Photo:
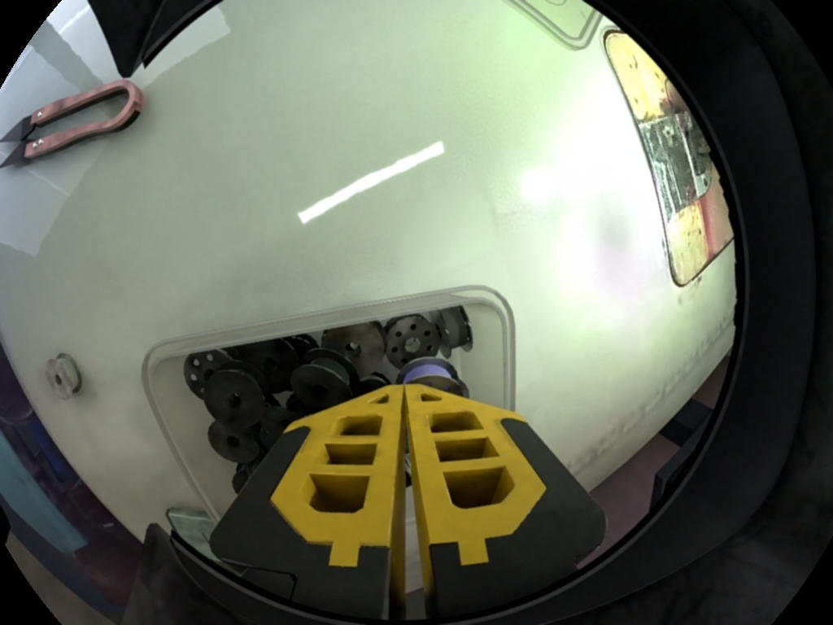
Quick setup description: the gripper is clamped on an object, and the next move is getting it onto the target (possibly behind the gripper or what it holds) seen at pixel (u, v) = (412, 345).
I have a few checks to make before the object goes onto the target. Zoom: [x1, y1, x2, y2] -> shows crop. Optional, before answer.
[300, 270, 470, 440]
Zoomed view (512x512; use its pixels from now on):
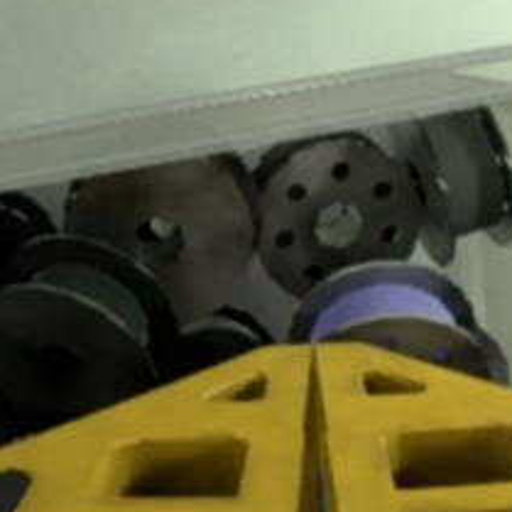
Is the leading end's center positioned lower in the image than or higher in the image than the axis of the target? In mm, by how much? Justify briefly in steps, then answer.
Leading end at (382, 335), target at (338, 225)
Gap along the axis ≈ 14.7 mm
Pushed straight on, it lands at (349, 286)
Its miss has a component of 61.7 px toward the bottom of the picture
Scale that way ≈ 7.64 px/mm
Offset = 61.7 / 7.64 = 8.1 mm
Final answer: lower, 8.1 mm
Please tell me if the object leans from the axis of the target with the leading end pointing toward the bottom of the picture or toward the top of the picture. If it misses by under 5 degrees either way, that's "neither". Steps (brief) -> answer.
Leading end at (382, 335)
10 mm back along its center line: (392, 400)
If it were straight, that would be at (409, 376)
The difference has a component of 24.8 px toward the bottom of the picture
At about 8.54 px/mm, that's 24.8 / 8.54 = 2.9 mm
Its rear end leans asin(2.9 / 10) = 17° that way, so its leading end points toward the top of the picture
Final answer: up
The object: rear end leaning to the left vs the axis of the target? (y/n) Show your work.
Leading end at (382, 335)
10 mm back along its center line: (392, 400)
If it were straight, that would be at (409, 376)
The difference has a component of 14.9 px to the left
At about 9.48 px/mm, that's 14.9 / 9.48 = 1.6 mm
Its rear end leans asin(1.6 / 10) = 9° that way, so its leading end points to the right
Final answer: yes
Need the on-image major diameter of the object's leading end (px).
189 px
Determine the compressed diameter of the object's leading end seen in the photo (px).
138 px
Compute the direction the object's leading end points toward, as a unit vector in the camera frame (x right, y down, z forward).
[-0.08, -0.50, 0.86]
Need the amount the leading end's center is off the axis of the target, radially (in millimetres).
8.2 mm
